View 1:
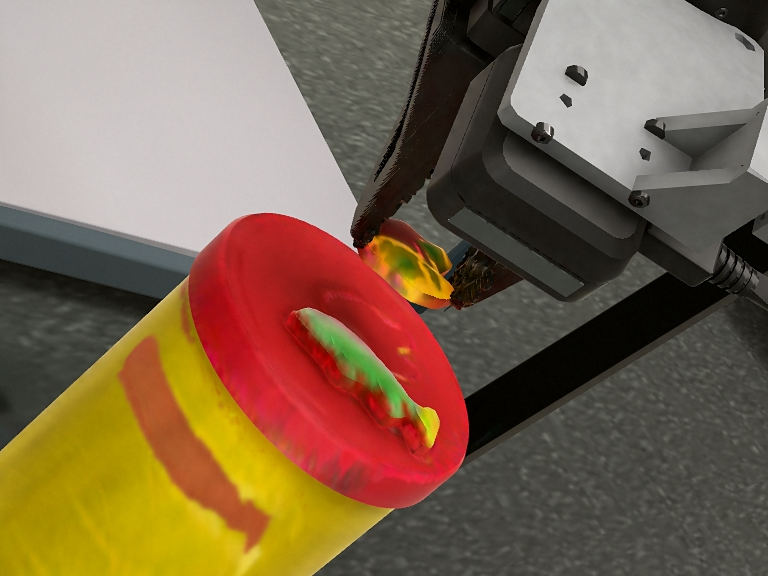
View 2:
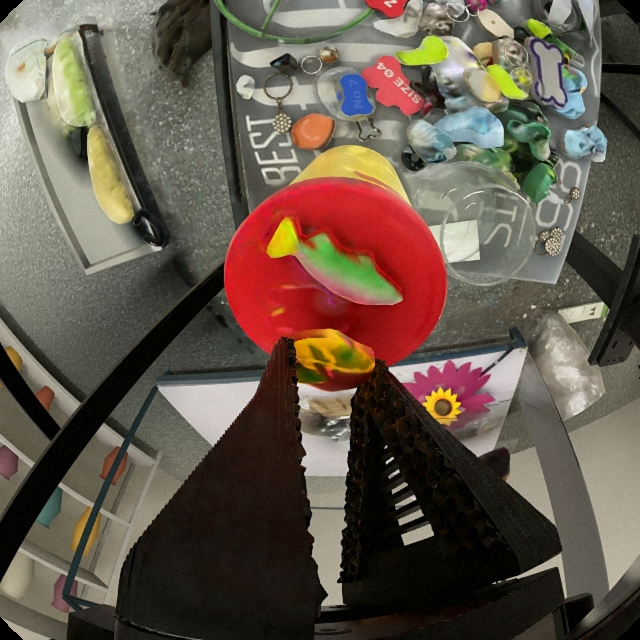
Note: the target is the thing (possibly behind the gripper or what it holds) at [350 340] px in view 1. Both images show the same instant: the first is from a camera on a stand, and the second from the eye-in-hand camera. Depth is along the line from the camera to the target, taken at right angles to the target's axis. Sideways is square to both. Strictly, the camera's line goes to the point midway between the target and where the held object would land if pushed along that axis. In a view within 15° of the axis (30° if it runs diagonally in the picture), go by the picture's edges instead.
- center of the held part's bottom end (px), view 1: [402, 267]
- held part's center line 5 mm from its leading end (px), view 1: [414, 255]
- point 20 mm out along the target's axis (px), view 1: [402, 293]
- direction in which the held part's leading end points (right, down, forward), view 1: [-0.62, 0.63, 0.46]
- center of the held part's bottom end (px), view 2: [326, 357]
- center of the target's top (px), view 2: [332, 300]
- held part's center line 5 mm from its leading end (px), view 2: [326, 368]
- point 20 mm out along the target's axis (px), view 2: [327, 336]
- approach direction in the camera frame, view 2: [0.12, -0.62, 0.77]
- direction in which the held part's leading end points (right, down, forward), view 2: [0.05, -0.63, 0.78]
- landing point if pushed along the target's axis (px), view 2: [332, 316]
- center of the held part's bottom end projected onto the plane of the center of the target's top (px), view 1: [345, 319]

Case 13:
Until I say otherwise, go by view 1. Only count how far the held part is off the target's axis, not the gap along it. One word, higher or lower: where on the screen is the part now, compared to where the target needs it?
higher

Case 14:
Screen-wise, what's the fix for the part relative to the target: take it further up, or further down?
Take it further down on the screen.

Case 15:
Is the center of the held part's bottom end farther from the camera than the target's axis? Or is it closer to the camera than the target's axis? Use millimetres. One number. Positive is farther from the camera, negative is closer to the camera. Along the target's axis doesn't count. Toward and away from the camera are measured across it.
+5.7

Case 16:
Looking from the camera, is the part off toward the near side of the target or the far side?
Far side

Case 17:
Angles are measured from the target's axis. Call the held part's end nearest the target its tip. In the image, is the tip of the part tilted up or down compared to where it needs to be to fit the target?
down

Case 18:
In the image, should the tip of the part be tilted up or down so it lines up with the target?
up

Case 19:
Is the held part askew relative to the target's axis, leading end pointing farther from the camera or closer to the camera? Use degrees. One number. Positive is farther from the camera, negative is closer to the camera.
+3
